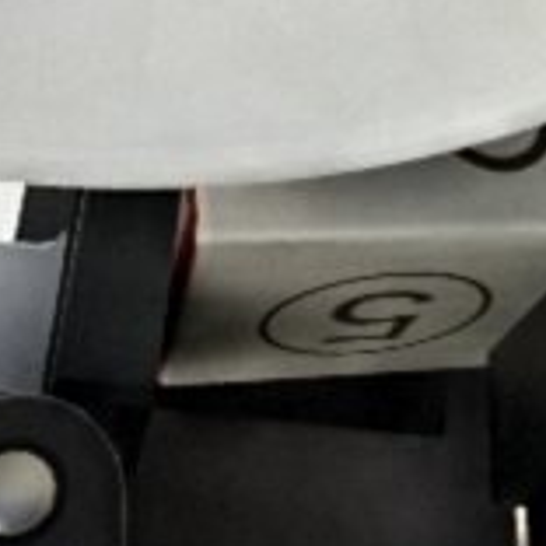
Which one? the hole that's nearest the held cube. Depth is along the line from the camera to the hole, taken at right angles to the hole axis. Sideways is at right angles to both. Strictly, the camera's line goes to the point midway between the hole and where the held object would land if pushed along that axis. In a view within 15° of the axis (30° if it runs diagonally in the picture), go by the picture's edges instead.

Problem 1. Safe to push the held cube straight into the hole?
No. Twist the held cube 10 degrees clockwise, as seen from its tail end. Then push it straight in.
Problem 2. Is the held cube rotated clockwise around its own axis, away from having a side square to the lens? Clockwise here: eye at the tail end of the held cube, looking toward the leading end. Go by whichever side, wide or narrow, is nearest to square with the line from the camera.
No
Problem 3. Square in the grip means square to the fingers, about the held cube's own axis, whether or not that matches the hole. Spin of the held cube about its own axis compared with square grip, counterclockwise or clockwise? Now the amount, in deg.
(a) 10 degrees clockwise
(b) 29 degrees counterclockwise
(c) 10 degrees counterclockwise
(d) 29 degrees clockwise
c
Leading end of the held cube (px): (313, 218)
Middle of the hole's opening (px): (295, 265)
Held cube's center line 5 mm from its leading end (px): (324, 195)
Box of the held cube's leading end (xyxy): [142, 79, 496, 388]
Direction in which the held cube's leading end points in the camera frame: [-0.21, 0.51, 0.83]
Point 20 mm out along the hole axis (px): (336, 178)
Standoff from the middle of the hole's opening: 10.9 mm
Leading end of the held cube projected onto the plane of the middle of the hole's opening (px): (292, 262)
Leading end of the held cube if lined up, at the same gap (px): (315, 221)
